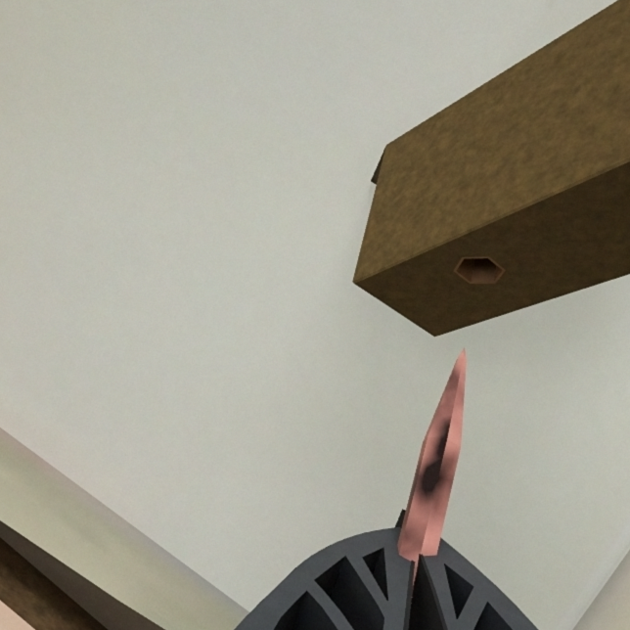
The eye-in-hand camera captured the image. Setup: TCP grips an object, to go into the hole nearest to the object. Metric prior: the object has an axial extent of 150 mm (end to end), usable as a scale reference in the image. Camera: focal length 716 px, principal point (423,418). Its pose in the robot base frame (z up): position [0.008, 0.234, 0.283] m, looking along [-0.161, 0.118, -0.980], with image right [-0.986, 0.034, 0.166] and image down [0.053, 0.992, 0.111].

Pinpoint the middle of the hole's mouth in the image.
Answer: (479,270)
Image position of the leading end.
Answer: (464,347)
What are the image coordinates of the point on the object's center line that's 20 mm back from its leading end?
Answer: (441,444)
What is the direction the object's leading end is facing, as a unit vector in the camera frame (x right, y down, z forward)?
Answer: [0.23, -0.91, 0.35]
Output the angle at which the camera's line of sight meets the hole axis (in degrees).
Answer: 56.0
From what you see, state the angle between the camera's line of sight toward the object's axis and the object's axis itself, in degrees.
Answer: 63.1
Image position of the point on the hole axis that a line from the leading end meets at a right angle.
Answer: (465,352)
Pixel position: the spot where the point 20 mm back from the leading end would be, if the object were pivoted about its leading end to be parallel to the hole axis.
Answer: (447,445)
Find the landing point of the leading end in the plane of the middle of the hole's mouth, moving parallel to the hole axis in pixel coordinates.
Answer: (478,264)
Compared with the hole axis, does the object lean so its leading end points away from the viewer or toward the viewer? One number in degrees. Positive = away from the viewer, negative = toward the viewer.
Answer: -1.0
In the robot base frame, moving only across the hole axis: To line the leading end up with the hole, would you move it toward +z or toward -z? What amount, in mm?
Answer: 1.8 mm -z
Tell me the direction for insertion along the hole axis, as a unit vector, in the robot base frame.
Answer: [-0.28, -0.86, -0.44]
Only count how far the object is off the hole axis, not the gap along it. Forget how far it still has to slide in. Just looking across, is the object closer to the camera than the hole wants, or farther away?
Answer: closer
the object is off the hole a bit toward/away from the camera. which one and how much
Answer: toward, 2.1 mm
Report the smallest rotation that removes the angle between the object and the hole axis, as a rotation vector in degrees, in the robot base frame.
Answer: [1, -2, 3]
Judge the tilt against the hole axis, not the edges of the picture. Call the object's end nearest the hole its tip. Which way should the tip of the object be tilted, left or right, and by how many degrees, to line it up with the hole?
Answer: Left, 3.2 degrees
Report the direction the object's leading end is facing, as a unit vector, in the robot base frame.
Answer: [-0.33, -0.85, -0.41]
